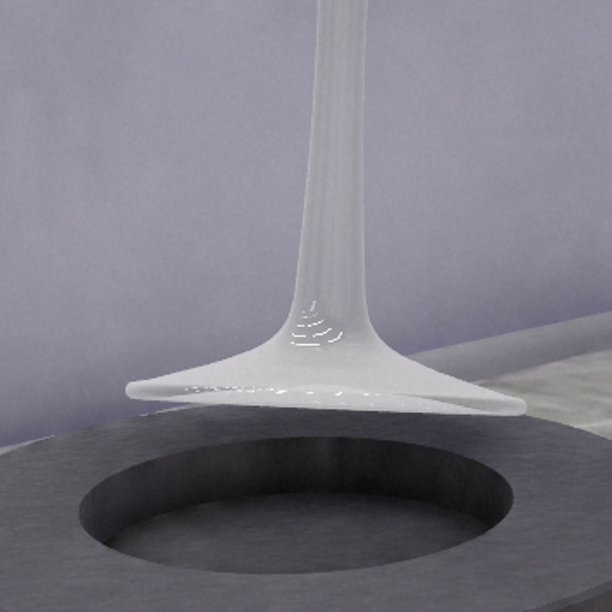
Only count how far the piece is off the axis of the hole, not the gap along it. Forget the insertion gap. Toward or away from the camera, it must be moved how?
Toward the camera
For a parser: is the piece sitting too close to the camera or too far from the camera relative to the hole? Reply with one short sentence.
It is too far from the camera.
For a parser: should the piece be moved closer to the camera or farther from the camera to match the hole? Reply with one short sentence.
It should be moved closer to the camera.
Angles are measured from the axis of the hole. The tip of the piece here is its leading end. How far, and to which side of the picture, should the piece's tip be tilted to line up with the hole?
5° to the right
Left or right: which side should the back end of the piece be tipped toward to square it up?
Left
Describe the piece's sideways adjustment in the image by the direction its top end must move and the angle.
Left, 5°
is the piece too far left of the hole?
no
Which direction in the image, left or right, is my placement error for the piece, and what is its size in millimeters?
Right, 5 mm
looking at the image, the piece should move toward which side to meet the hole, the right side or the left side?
the left side
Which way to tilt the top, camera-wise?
Toward the camera.
